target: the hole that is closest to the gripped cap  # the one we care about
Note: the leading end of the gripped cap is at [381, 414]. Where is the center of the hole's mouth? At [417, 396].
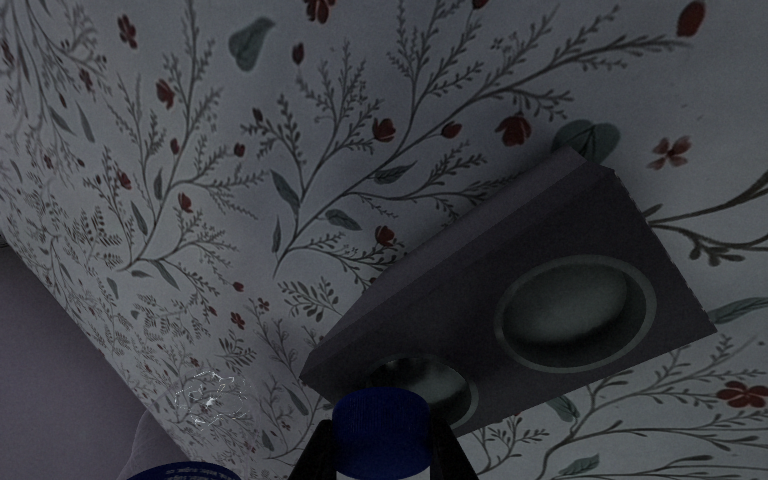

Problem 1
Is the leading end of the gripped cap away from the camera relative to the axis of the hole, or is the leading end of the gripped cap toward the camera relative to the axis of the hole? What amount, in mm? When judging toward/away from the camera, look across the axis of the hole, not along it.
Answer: 1 mm away
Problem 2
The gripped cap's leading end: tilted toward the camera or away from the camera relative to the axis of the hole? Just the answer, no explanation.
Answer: toward
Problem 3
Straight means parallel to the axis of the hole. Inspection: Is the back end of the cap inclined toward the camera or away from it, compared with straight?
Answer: The back end is inclined 7° away from the camera.
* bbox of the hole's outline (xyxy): [365, 358, 471, 430]
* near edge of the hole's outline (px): [421, 358]
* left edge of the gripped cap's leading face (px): [332, 415]
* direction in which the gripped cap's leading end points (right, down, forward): [-0.03, -0.53, 0.85]
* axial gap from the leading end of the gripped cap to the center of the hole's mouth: 7 mm
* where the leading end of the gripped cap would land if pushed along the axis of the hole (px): [384, 393]
